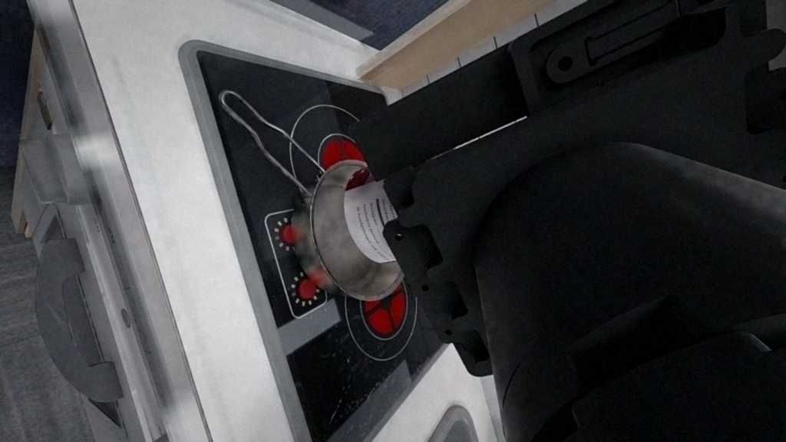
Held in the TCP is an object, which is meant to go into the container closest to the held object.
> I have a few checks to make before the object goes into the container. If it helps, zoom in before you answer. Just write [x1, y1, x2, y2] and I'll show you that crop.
[200, 100, 480, 380]
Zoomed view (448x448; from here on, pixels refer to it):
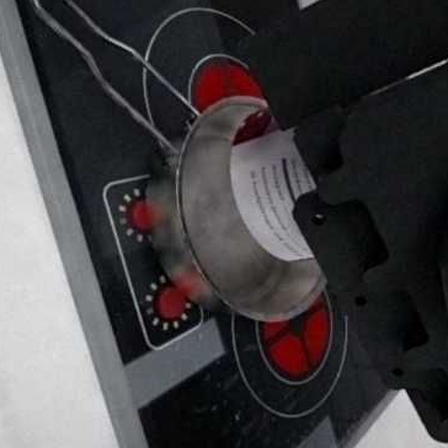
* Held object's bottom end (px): x=286, y=183
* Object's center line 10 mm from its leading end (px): x=306, y=178
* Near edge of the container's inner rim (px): x=187, y=229
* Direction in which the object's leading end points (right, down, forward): [-0.79, 0.19, 0.58]
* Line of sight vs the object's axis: 52°
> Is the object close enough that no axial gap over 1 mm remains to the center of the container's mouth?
No
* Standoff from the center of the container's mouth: 15 mm
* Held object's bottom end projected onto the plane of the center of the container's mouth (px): x=260, y=191
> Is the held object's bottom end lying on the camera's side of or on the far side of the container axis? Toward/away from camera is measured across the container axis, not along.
Camera's side
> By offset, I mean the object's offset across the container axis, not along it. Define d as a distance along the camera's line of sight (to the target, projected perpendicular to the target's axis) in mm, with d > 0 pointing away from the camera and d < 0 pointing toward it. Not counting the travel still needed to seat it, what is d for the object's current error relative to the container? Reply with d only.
-5
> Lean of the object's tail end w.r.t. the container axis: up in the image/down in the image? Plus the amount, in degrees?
Down, 1°
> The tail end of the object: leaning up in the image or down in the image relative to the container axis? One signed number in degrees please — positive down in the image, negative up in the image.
1
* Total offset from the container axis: 8 mm
